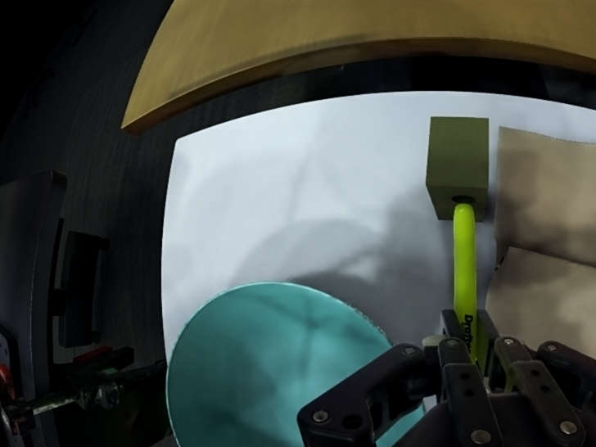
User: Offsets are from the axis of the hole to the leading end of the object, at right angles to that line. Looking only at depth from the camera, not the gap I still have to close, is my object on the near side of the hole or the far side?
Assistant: It's on the near side.

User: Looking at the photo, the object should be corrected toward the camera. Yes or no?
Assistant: No

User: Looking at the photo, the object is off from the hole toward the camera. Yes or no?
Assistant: Yes

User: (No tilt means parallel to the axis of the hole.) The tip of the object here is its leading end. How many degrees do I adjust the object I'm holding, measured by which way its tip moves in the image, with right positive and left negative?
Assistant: 5°
